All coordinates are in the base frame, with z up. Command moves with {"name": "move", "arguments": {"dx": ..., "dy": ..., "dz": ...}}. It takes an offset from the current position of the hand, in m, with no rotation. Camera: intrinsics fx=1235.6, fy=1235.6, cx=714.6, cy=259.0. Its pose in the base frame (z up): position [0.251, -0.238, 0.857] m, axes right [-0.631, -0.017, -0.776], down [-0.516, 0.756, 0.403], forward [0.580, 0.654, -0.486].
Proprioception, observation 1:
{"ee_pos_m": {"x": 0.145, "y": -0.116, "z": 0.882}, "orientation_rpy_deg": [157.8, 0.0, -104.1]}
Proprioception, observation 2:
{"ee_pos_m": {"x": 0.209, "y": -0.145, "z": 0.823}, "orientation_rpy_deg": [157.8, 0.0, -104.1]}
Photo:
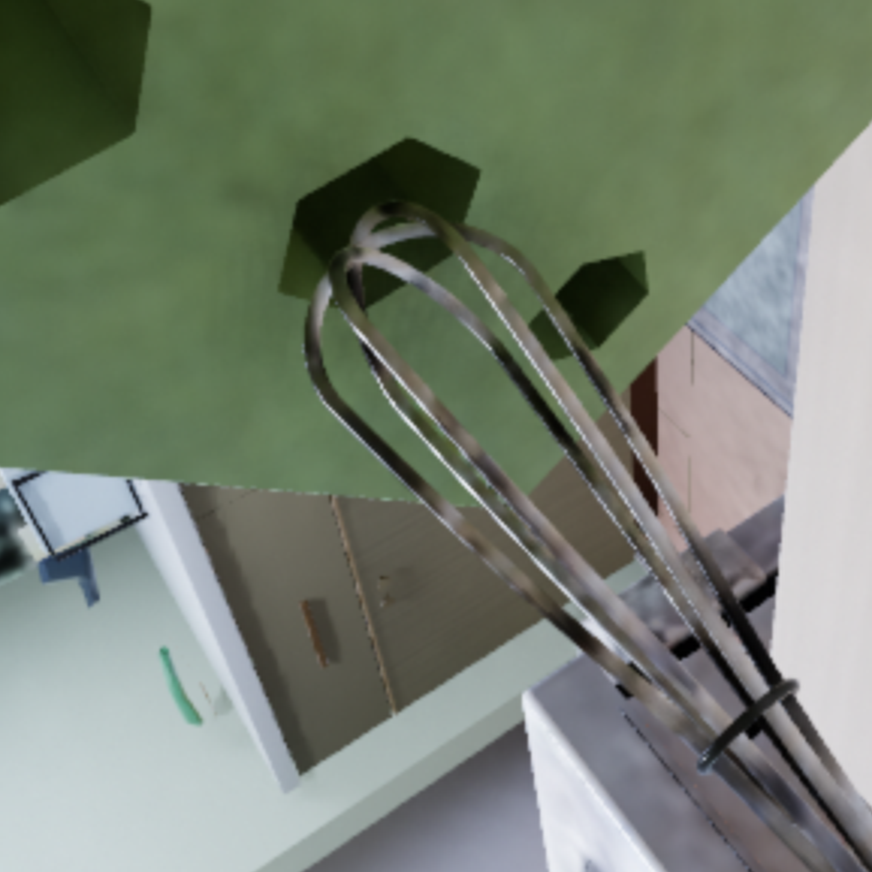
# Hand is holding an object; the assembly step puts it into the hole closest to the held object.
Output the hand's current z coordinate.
0.823 m

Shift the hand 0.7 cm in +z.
{"name": "move", "arguments": {"dx": 0.000, "dy": 0.000, "dz": 0.007}}
